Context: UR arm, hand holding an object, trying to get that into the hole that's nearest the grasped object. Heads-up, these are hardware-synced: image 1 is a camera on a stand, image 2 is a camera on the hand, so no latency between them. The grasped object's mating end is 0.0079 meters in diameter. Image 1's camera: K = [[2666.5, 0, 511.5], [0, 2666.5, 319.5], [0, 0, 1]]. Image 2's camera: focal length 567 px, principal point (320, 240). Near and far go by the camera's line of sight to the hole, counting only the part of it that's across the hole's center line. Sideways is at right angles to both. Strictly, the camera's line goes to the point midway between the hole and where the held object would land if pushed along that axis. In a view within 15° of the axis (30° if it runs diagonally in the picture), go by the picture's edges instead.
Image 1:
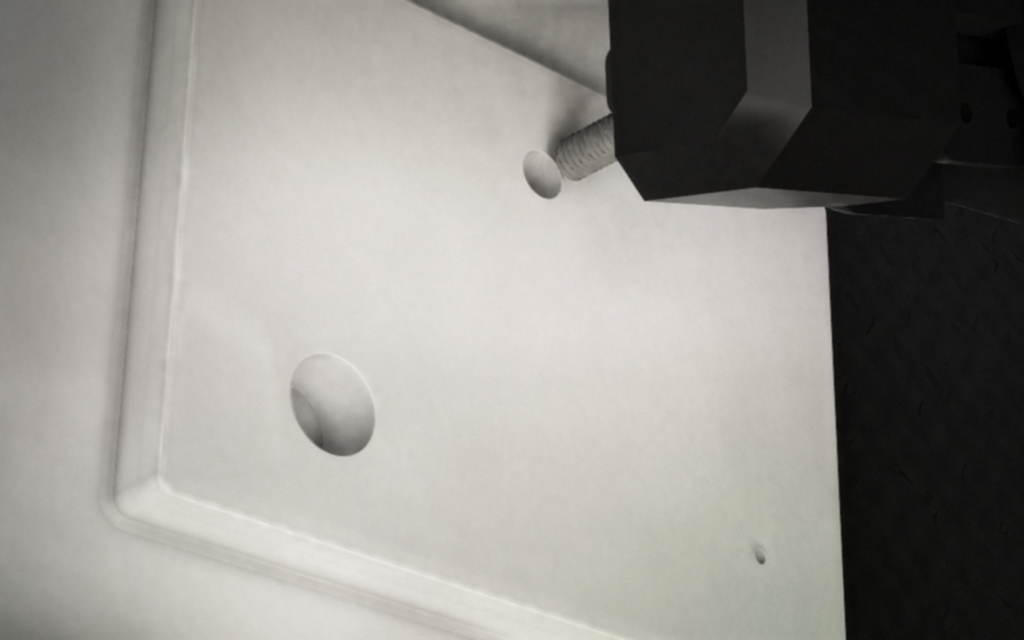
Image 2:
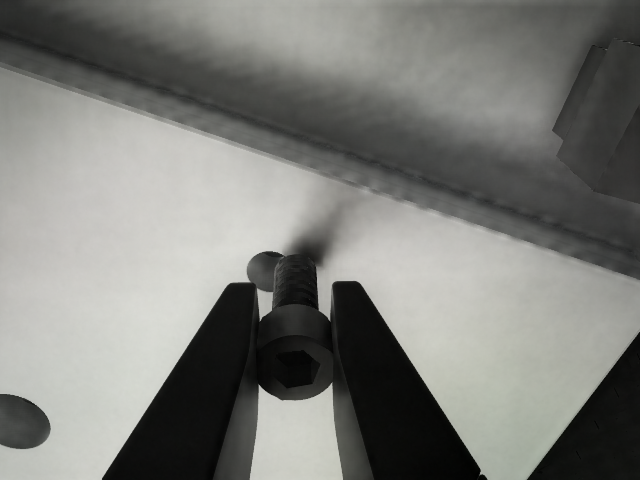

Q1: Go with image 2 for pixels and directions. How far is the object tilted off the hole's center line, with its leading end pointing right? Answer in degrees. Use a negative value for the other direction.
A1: -3
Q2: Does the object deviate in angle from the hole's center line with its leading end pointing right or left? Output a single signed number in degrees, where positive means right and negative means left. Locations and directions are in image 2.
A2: -3
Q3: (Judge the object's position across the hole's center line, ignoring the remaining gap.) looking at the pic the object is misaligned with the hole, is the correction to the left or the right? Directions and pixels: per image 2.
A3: to the left
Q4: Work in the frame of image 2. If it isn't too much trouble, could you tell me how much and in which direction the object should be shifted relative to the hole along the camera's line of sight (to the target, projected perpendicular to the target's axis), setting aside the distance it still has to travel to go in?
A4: 3 mm away from the camera
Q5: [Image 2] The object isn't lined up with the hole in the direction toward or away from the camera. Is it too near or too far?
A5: Too near
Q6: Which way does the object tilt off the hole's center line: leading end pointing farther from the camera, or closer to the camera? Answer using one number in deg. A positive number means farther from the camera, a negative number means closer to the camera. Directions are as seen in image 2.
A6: 1
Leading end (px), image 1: (569, 160)
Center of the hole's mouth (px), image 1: (542, 174)
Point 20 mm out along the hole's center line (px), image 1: (620, 131)
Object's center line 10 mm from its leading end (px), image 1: (610, 139)
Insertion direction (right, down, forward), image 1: [-0.66, 0.33, 0.67]
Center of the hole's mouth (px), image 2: (270, 272)
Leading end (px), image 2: (295, 270)
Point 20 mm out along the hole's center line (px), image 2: (258, 335)
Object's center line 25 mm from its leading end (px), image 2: (295, 355)
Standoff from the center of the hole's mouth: 2 mm
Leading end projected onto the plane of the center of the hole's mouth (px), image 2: (296, 264)
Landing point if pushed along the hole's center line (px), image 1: (560, 165)
